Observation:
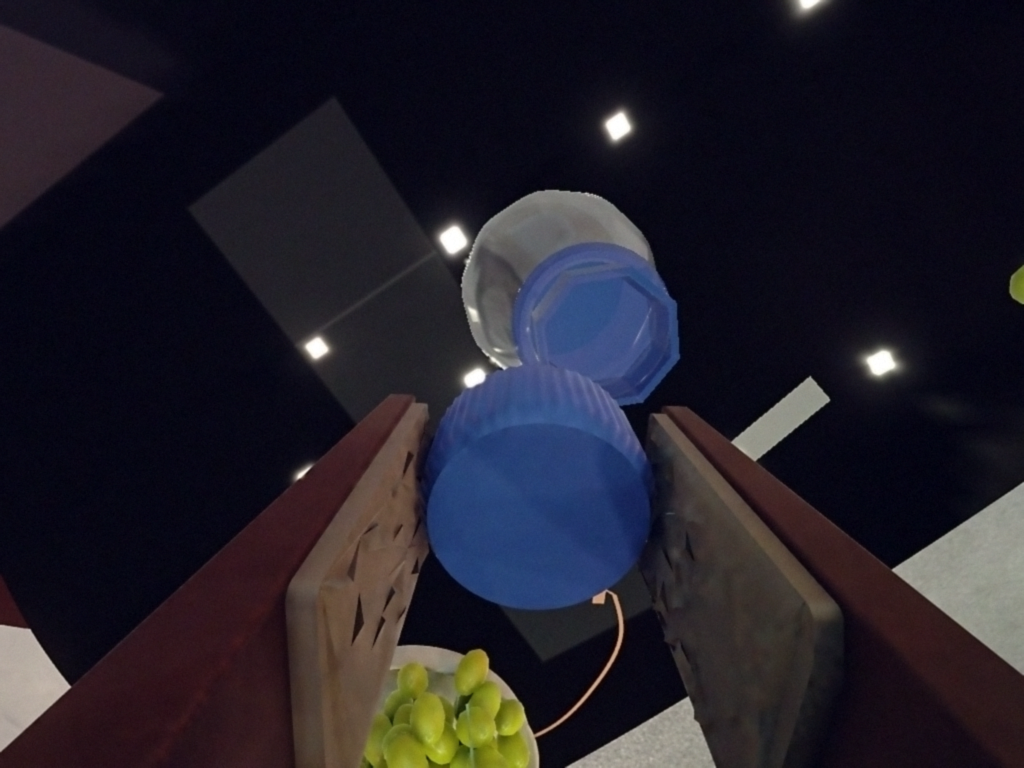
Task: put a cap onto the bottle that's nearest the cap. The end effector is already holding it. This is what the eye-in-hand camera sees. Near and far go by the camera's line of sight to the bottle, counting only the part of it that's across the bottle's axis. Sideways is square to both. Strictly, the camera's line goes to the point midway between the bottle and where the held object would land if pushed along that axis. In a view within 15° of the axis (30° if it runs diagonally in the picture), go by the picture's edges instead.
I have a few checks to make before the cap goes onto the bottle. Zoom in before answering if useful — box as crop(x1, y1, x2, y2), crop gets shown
crop(190, 50, 760, 620)
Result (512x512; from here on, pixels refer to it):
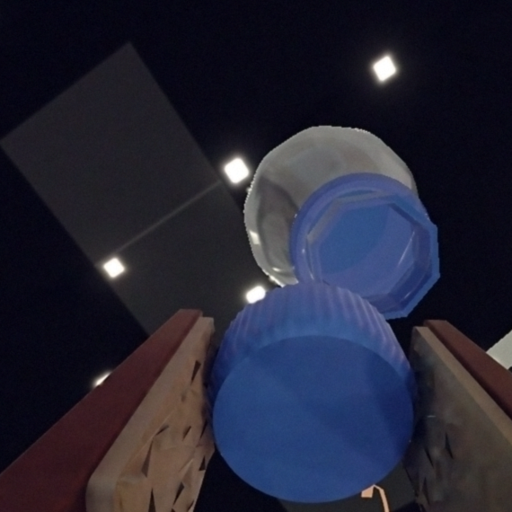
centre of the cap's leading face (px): x=308, y=366
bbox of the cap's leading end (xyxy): [219, 282, 398, 439]
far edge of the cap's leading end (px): x=341, y=434
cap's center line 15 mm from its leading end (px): x=312, y=421
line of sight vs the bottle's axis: 17°
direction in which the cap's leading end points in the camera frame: [0.01, -0.35, 0.94]
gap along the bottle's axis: 11.9 mm
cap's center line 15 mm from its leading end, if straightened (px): x=314, y=414
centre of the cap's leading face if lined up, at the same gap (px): x=391, y=276
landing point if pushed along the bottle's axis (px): x=305, y=340
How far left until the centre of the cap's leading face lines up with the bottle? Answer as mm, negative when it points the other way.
-18.2
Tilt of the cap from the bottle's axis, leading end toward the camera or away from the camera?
toward
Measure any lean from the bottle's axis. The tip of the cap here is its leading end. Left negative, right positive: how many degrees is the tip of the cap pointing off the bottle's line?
3°
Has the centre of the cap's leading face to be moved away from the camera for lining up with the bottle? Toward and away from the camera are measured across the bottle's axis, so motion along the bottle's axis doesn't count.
no
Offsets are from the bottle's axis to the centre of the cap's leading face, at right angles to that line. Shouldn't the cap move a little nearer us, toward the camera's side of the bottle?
Yes
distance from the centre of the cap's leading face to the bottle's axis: 20.3 mm
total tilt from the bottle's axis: 4°
